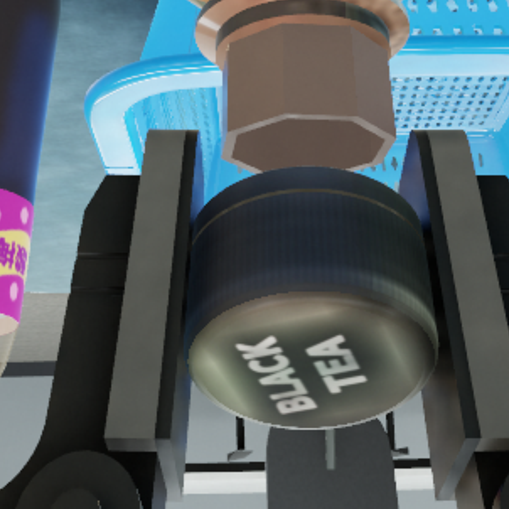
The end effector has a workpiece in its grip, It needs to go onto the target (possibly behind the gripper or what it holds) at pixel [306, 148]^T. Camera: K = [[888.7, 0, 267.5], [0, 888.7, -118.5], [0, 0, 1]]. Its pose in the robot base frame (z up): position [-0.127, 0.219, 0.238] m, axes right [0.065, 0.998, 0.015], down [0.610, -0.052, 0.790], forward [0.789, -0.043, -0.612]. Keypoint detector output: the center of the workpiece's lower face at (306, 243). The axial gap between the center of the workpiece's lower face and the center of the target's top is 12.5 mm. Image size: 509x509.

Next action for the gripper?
Tilt the workpiece's tail end 20° away from the camera, pivoting on its leading end. Then guide it straight on.
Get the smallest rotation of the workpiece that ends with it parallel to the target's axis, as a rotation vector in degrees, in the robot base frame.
[0, 20, 0]
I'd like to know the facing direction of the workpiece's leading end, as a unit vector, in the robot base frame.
[0.34, -0.01, -0.94]
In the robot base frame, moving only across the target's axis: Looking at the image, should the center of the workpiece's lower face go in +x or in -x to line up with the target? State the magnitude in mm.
+x, 0.2 mm
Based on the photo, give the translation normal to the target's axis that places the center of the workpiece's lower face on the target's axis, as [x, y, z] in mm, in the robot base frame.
[0.2, 0.6, 0.0]
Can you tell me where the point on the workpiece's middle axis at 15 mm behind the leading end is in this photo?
(310, 358)
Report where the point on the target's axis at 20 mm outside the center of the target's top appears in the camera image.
(313, 306)
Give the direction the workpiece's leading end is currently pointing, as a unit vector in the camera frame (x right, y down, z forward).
[0.00, -0.53, 0.85]
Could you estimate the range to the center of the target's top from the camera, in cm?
12.8 cm
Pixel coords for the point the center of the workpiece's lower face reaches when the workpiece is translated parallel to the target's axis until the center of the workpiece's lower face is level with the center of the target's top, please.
(302, 148)
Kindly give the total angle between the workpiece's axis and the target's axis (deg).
20°
